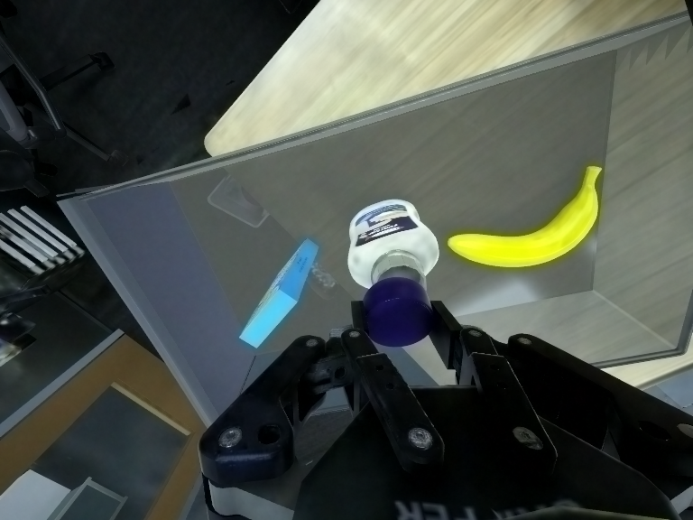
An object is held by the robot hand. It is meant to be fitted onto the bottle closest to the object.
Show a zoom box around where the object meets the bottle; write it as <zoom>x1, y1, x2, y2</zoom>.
<zoom>320, 230, 470, 380</zoom>
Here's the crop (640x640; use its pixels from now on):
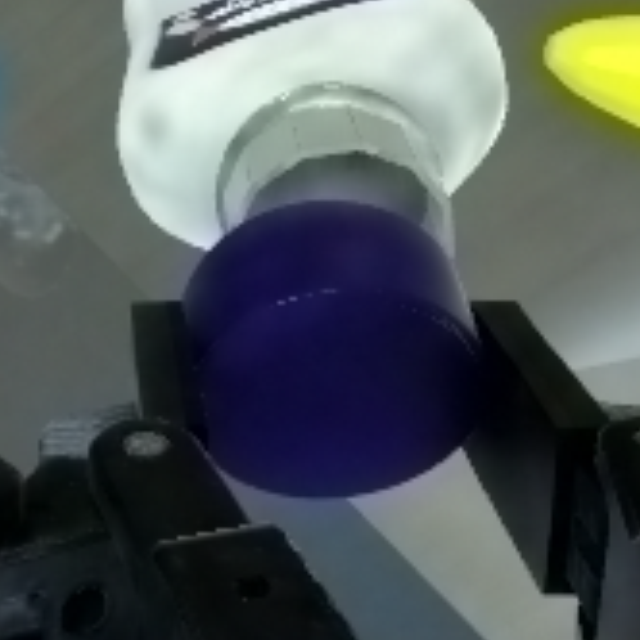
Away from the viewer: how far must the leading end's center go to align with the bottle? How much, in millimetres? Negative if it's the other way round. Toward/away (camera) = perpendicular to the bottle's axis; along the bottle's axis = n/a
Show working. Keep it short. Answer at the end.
Leading end at (316, 310), bottle at (341, 245)
Gap along the axis ≈ 21.8 mm
Pushed straight on, it lands at (299, 234)
Its miss has a component of 19.7 px toward the viewer
Scale that way ≈ 5.4 px/mm
Offset = 19.7 / 5.4 = 3.6 mm
So: 3.6
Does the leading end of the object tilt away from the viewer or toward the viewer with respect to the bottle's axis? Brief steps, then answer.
If it were straight, the object would be seen about 34° from end-on
It's seen about 45° from end-on
Its back end leans 45 - 34 = 11° away from the viewer, so its leading end points toward the viewer
So: Toward
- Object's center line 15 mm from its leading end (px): (333, 390)
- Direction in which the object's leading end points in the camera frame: [-0.01, -0.58, 0.81]
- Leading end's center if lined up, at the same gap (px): (363, 322)
